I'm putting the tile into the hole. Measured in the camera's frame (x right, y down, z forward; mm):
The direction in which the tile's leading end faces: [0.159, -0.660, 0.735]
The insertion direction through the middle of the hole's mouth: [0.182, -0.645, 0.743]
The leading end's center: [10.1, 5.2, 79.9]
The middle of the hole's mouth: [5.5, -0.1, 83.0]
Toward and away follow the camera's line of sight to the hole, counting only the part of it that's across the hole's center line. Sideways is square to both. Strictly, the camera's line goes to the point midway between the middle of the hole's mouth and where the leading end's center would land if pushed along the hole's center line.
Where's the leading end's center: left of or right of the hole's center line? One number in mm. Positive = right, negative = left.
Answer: 5.6
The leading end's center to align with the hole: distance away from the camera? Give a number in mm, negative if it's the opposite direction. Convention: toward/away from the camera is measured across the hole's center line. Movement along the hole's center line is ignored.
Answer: -1.6
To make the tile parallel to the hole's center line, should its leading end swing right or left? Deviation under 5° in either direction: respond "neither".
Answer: neither
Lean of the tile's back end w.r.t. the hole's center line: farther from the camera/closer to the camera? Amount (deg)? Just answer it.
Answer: 1° farther
